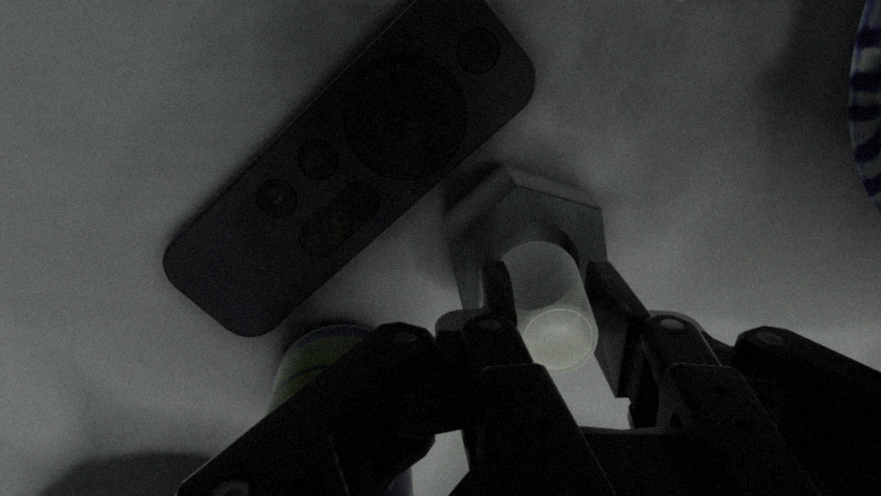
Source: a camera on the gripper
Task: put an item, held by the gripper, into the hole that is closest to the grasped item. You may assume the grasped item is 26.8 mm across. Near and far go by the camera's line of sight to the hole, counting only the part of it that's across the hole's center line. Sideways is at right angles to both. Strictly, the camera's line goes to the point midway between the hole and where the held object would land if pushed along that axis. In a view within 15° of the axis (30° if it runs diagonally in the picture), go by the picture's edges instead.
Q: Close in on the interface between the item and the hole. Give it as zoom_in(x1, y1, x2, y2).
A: zoom_in(430, 200, 620, 390)
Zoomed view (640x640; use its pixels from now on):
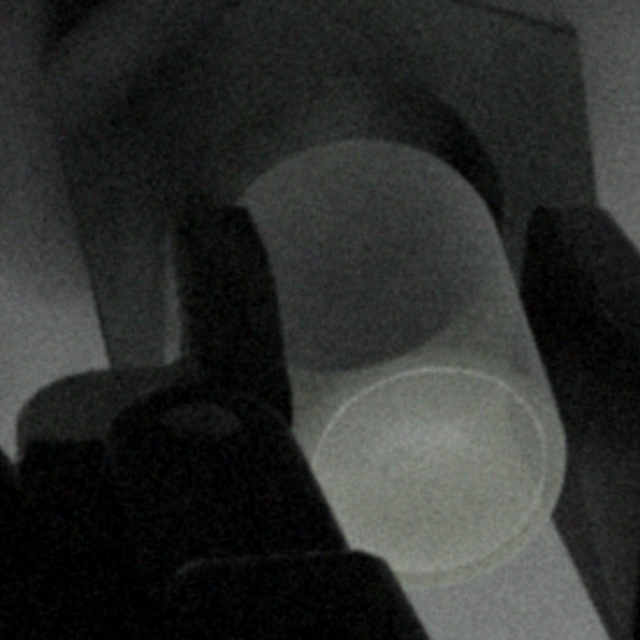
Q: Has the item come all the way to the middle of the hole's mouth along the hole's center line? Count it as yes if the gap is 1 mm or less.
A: No
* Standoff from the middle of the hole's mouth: 4.7 mm
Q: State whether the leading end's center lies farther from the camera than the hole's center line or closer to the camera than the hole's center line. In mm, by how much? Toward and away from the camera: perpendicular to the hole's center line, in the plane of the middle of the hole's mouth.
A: 2.0 mm farther
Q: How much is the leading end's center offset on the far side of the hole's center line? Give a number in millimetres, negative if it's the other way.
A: 2.0
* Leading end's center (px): [355, 270]
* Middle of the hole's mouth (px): [342, 229]
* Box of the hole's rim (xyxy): [181, 77, 502, 372]
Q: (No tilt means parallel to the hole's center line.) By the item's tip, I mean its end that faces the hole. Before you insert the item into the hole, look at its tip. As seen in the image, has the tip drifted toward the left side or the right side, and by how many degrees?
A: The right side, 3 degrees
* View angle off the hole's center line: 28°
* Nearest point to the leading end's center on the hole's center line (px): [353, 250]
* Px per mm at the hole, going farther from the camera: 9.4
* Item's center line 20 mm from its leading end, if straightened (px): [406, 375]
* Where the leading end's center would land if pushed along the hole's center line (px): [344, 249]
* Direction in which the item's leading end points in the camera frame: [0.00, -0.39, 0.92]
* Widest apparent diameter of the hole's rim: 326 px
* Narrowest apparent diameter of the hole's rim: 286 px
